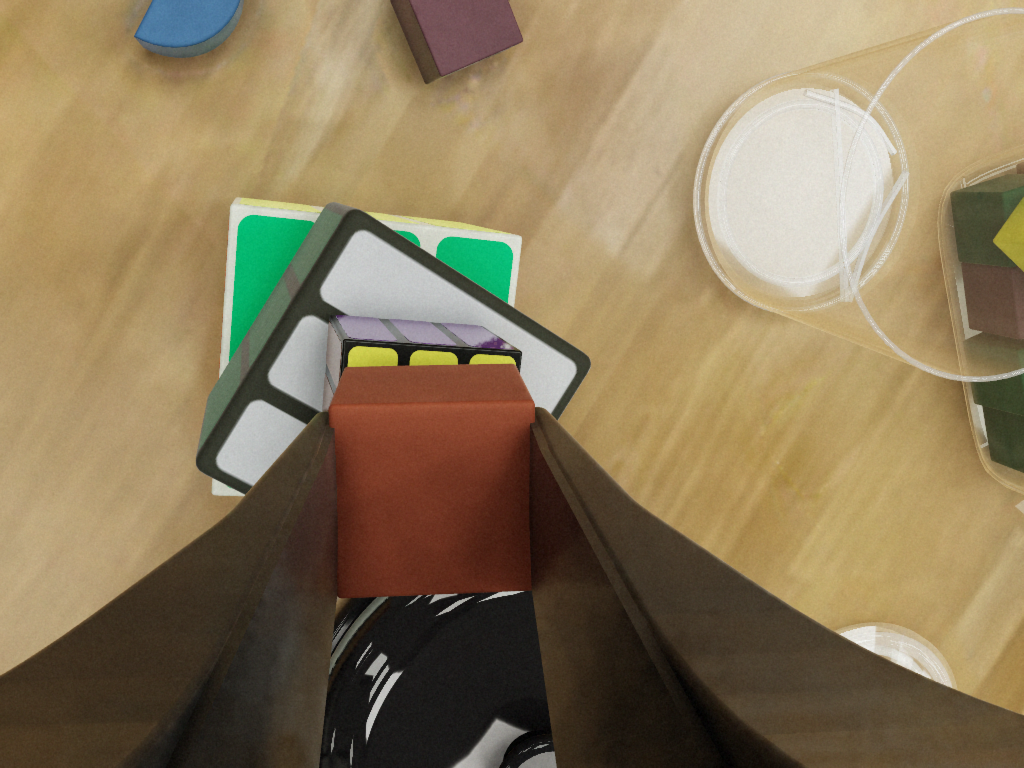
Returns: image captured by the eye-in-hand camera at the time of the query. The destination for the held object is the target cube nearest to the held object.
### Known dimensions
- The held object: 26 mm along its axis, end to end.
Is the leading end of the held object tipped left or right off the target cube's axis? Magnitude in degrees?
9° right
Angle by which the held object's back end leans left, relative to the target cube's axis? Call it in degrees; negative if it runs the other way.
9
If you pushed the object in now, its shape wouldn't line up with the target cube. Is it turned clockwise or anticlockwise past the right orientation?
It's turned anticlockwise past it.
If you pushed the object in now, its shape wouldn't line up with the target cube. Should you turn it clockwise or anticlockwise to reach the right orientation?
Turn it clockwise.
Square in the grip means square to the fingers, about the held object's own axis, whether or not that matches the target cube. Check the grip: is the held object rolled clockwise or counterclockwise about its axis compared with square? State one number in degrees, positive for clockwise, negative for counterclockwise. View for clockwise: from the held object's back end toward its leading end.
0
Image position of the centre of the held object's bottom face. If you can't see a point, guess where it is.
x=432, y=447
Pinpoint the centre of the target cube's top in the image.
x=427, y=433
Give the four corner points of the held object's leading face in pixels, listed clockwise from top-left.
x=343, y=366, x=516, y=362, x=516, y=524, x=350, y=530
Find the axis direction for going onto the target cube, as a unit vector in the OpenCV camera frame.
[-0.25, -0.20, 0.95]
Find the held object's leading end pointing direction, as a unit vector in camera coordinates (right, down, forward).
[-0.09, -0.21, 0.97]
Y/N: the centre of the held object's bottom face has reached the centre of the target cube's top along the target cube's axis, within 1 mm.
no
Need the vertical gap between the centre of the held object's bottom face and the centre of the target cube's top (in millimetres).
7.0
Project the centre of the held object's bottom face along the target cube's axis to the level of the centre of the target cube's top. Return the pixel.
x=424, y=435
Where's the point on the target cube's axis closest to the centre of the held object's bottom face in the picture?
x=435, y=445
